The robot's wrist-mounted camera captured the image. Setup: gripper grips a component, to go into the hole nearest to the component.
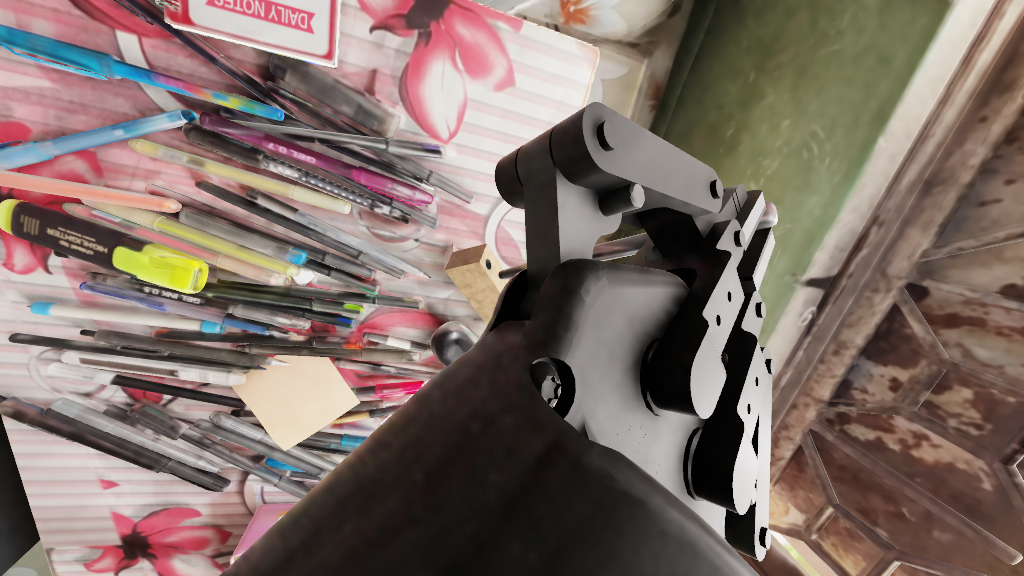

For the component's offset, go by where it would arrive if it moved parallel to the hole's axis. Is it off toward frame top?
No

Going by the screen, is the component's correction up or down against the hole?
The correction is up on the screen.

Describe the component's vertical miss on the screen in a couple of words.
Too far down

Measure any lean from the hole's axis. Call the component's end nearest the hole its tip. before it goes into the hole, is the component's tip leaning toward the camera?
no

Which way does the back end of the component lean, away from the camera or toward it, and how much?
Toward the camera, 20 degrees.

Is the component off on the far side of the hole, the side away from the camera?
No

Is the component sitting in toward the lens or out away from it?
in
